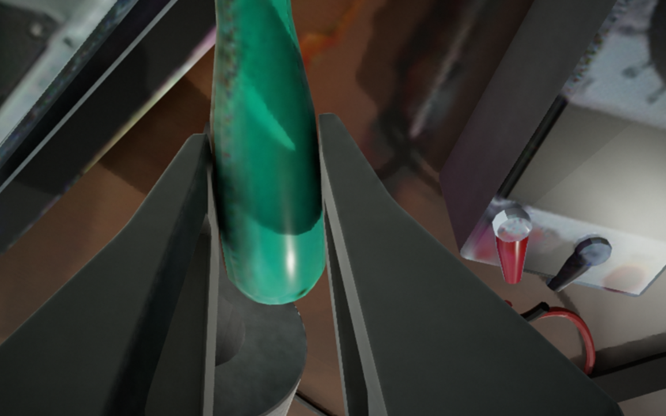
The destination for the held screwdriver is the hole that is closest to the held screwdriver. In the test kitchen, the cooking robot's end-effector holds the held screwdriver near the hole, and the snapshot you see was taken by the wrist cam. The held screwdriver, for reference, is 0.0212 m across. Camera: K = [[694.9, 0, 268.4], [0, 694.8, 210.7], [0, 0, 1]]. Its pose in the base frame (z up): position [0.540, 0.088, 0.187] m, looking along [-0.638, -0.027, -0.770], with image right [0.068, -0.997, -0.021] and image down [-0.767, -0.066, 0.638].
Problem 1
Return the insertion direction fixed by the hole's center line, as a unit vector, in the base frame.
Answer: [-0.99, 0.14, 0.00]

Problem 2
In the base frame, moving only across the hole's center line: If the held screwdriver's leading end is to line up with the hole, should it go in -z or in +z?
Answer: -z

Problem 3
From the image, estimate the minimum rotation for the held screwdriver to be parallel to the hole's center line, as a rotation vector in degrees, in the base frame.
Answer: [-1, -4, -16]

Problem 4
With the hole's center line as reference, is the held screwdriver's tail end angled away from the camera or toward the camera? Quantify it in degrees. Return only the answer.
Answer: 2° away

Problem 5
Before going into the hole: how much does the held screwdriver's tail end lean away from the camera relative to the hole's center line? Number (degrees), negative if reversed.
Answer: 2

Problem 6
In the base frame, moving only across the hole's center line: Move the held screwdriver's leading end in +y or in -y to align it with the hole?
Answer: +y

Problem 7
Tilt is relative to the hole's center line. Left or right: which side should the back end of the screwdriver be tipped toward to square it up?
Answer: Right

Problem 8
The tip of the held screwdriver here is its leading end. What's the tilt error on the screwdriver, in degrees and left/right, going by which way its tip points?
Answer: 16° right

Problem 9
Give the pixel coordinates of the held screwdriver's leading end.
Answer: (276, 282)

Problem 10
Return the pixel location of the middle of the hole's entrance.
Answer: (194, 326)

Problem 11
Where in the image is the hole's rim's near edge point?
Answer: (180, 367)

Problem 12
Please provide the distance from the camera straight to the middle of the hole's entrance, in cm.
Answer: 15.8 cm

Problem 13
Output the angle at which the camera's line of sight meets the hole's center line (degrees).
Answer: 41

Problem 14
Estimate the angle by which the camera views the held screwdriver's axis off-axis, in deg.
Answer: 49

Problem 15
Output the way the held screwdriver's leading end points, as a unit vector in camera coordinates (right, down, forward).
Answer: [0.07, 0.81, 0.58]

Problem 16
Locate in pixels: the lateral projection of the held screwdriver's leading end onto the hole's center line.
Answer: (207, 267)

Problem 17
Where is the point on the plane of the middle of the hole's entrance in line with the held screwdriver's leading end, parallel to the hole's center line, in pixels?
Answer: (258, 340)
